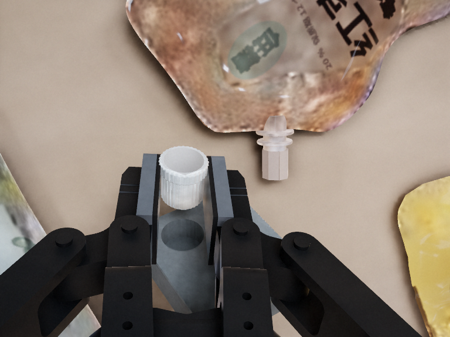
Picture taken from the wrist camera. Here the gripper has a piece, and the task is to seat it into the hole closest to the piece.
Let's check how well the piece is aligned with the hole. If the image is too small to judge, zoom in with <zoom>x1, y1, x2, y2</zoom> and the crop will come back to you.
<zoom>120, 120, 290, 290</zoom>
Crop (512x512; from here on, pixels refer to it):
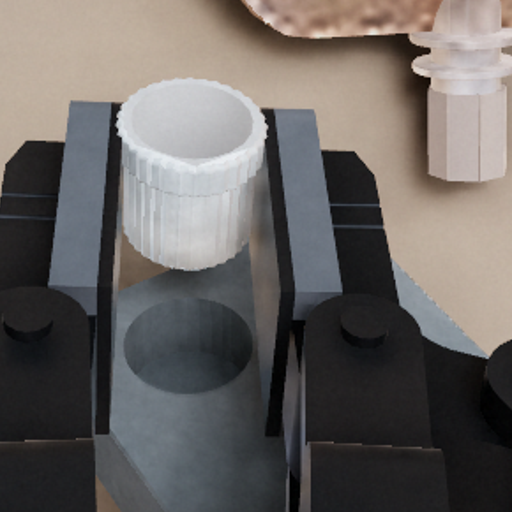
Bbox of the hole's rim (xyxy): [123, 298, 252, 393]
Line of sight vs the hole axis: 43 degrees
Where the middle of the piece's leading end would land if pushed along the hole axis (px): (189, 334)
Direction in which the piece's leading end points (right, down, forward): [-0.10, 0.78, 0.62]
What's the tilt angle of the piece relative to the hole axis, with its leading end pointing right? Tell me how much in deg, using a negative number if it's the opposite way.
-4
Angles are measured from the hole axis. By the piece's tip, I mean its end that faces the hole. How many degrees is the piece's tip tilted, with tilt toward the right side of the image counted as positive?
-4°
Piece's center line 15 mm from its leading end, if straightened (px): (183, 140)
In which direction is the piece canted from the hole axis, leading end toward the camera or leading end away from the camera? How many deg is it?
Toward, 1 degree
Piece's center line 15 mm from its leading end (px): (192, 139)
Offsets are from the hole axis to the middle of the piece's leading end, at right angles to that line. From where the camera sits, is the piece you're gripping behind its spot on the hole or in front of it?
Behind
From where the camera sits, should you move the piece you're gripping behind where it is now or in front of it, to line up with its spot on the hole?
In front
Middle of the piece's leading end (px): (186, 231)
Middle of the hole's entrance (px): (187, 344)
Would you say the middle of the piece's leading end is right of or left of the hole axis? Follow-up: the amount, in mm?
0 mm
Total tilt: 4 degrees
